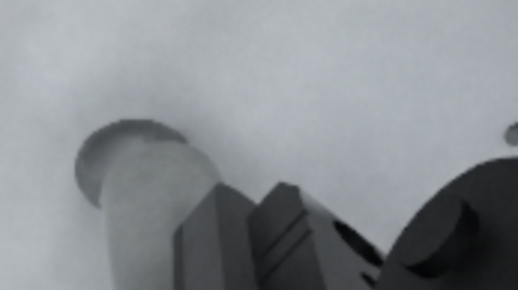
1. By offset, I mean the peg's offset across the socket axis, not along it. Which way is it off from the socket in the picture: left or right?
Right
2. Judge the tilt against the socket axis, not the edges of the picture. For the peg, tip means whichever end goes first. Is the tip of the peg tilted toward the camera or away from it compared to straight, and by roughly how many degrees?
Away from the camera, 8°
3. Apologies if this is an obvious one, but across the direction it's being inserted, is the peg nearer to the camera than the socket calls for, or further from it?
nearer
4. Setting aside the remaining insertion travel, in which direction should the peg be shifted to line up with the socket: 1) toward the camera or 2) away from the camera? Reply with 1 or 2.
2
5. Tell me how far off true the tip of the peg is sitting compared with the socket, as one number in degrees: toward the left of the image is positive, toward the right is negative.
6°
